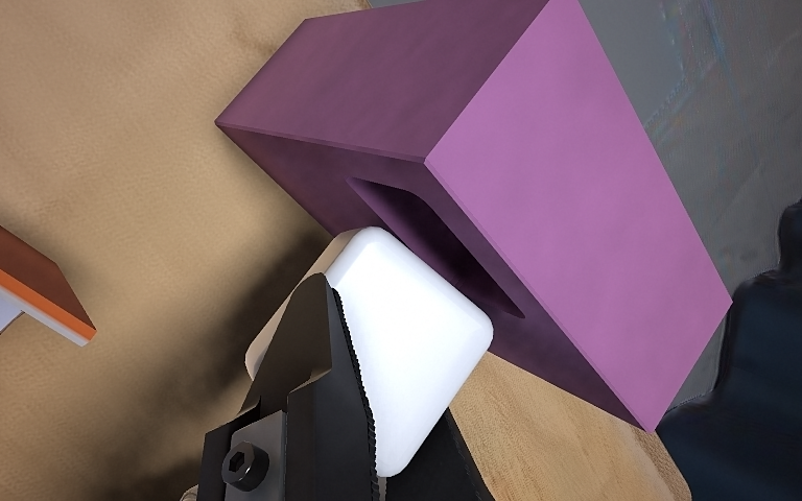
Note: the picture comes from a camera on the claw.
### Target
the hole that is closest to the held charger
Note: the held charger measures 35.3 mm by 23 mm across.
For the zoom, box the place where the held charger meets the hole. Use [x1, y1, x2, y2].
[310, 130, 630, 450]
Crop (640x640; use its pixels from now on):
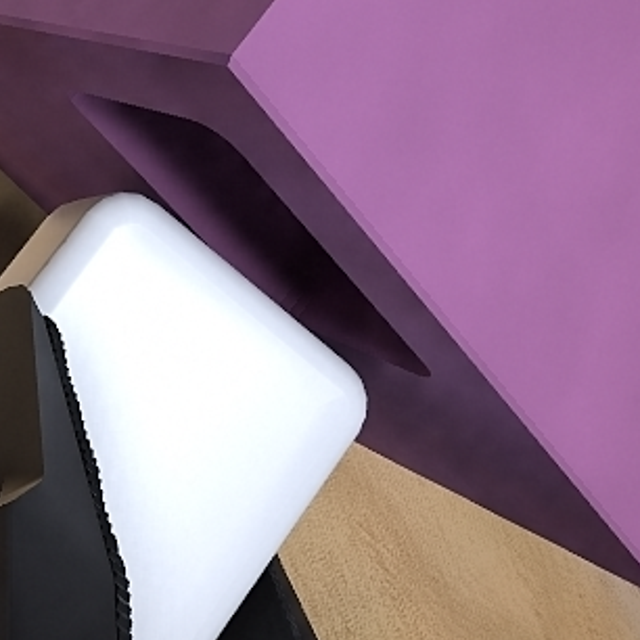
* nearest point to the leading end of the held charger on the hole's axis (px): (238, 252)
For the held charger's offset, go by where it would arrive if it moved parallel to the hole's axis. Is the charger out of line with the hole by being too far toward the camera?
No
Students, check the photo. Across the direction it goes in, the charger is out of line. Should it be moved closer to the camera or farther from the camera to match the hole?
Closer
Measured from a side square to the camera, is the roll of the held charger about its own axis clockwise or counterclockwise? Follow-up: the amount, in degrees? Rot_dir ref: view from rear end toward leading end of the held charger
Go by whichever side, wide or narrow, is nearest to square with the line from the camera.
clockwise, 16 degrees
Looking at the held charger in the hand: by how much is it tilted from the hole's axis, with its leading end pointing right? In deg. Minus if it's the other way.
0
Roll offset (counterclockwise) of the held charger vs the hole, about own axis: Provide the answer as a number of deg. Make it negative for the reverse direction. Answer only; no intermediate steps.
22
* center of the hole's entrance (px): (250, 236)
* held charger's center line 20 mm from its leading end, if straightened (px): (109, 438)
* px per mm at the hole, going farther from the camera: 2.6
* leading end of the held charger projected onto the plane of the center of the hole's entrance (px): (236, 267)
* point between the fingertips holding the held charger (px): (113, 390)
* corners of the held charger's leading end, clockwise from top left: (84, 190), (139, 178), (382, 382), (296, 366)
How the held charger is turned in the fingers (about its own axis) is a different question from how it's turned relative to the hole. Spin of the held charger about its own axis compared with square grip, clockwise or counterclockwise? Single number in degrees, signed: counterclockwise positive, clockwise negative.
25
